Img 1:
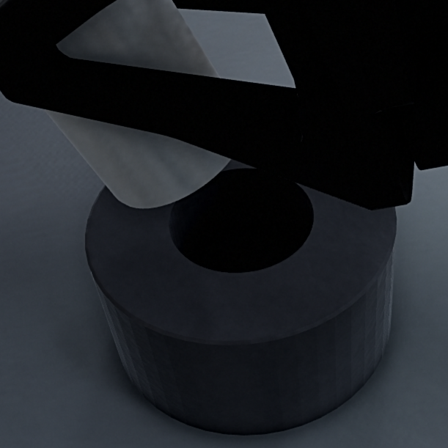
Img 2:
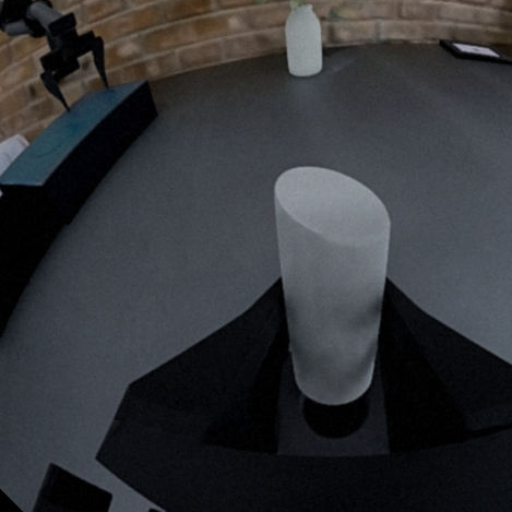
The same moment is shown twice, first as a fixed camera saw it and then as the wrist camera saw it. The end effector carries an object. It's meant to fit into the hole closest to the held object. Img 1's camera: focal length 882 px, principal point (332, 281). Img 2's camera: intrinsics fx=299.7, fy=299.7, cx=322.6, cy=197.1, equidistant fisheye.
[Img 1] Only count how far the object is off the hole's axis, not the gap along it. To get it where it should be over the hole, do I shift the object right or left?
right
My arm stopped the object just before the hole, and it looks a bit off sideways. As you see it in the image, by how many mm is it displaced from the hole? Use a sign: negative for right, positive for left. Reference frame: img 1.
+11.7 mm
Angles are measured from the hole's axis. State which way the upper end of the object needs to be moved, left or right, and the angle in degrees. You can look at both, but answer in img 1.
Right, 22 degrees
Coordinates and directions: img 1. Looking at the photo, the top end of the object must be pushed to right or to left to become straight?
right
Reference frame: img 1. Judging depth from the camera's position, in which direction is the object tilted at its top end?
Away from the camera's position
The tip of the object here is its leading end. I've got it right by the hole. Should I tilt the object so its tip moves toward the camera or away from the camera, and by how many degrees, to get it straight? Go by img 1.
Tip away from the camera, 8°
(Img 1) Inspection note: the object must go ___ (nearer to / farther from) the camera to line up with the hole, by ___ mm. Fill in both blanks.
Nearer to, 3.4 mm
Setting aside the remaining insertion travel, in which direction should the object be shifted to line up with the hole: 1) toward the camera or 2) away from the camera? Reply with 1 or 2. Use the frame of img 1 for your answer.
1
